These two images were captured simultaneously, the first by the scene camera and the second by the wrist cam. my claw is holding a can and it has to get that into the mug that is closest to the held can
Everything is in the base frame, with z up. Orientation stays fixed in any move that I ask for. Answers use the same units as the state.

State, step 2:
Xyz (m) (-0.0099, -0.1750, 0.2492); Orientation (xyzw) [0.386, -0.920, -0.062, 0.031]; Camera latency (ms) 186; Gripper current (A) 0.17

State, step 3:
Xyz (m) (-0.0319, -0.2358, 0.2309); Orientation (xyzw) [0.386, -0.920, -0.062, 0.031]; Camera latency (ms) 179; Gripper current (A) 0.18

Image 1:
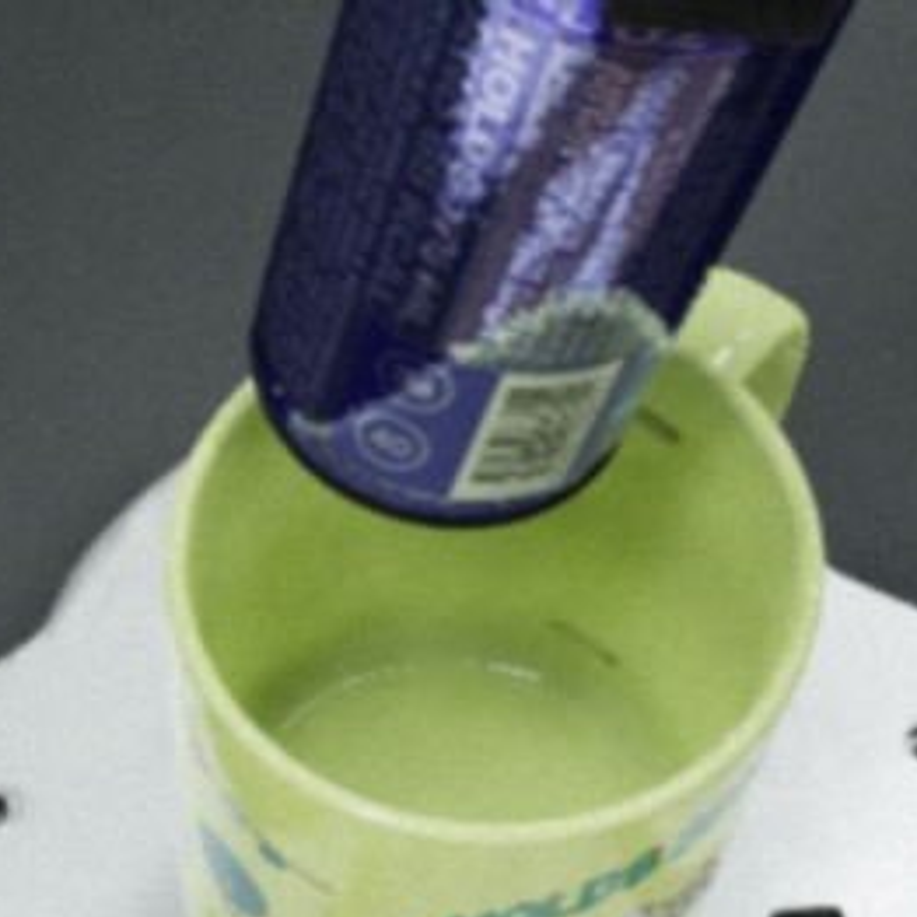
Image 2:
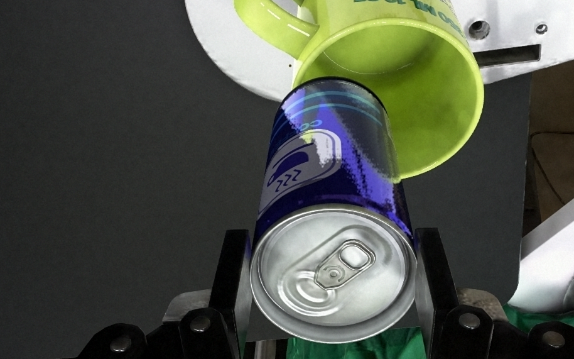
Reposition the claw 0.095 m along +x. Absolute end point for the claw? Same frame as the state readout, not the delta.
(0.0631, -0.2358, 0.2309)
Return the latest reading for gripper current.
0.18 A
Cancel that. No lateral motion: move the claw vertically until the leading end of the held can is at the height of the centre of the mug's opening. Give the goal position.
(-0.0319, -0.2358, 0.2247)
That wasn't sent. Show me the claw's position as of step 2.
(-0.0099, -0.1750, 0.2492)
